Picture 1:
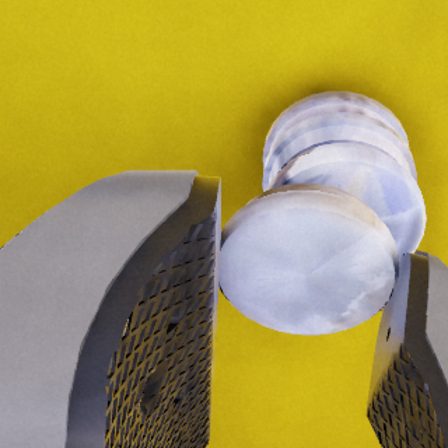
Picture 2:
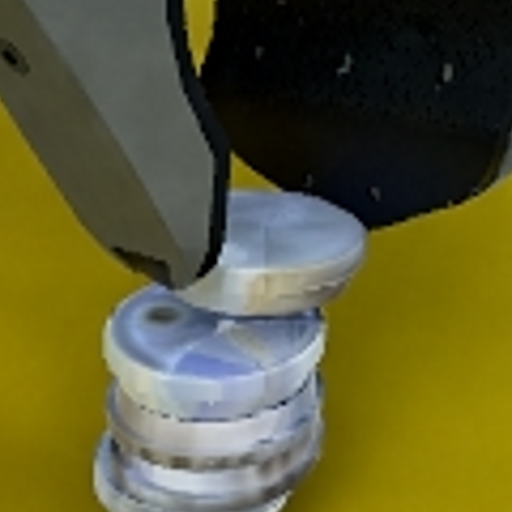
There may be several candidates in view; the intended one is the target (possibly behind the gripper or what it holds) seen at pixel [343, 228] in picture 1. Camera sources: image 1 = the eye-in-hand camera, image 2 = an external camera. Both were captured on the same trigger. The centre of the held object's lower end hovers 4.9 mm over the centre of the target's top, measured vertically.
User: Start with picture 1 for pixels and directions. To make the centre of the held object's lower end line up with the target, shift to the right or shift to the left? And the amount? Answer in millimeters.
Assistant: right, 5.2 mm

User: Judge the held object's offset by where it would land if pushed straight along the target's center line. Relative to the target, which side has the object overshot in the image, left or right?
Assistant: Left

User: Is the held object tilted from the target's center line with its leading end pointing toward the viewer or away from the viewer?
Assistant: toward

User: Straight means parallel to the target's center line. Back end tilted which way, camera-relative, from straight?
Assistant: Away from the camera.

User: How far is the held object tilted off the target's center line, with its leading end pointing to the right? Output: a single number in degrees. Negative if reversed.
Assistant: 3

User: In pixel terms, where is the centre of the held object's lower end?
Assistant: (308, 245)

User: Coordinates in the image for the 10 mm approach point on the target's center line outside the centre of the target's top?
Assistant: (345, 272)

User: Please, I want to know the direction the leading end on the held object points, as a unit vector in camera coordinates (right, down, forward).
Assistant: [0.02, -0.60, 0.80]

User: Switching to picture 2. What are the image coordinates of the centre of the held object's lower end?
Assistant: (259, 272)

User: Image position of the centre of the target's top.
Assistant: (220, 319)

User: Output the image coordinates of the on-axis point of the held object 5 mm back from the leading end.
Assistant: (262, 237)

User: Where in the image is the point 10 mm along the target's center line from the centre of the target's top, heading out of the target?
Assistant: (225, 249)

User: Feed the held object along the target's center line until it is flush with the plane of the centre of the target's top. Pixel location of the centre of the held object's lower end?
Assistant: (256, 305)

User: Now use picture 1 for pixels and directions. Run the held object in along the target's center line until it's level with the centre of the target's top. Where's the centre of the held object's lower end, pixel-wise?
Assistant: (308, 224)

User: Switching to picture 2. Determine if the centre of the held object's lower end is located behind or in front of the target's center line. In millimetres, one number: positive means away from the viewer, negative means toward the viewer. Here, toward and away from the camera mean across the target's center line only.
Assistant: 3.3

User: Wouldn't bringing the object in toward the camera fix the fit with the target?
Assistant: Yes

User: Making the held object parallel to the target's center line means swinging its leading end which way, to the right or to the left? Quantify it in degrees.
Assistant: 0°
